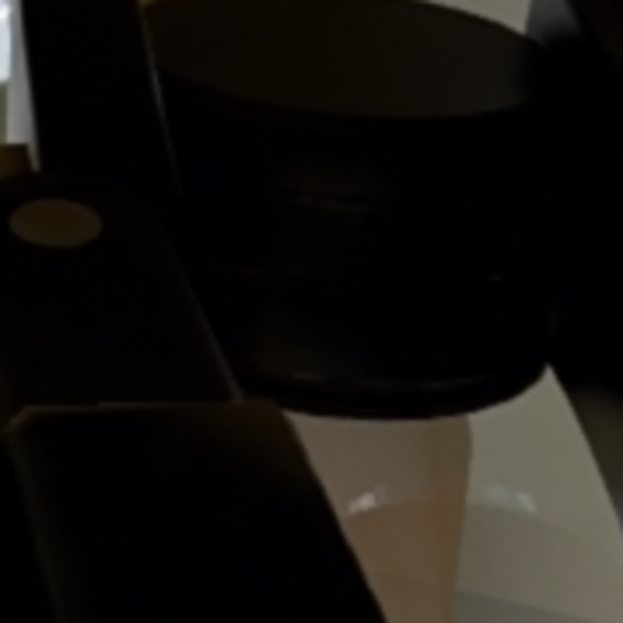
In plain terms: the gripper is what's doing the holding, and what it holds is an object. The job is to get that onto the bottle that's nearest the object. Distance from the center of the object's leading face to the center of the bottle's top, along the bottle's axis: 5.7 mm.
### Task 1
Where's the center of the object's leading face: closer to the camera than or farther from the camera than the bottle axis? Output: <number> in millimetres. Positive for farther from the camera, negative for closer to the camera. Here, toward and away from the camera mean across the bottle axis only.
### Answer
+2.9
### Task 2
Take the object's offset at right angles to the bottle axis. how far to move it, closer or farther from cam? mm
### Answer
closer, 2.9 mm
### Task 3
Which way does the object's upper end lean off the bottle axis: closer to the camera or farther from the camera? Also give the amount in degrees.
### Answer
farther, 14°
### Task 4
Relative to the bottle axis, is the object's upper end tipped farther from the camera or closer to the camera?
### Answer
farther
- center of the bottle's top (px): (277, 414)
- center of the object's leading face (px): (318, 320)
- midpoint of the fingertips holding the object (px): (318, 90)
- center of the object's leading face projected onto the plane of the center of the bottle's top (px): (312, 390)
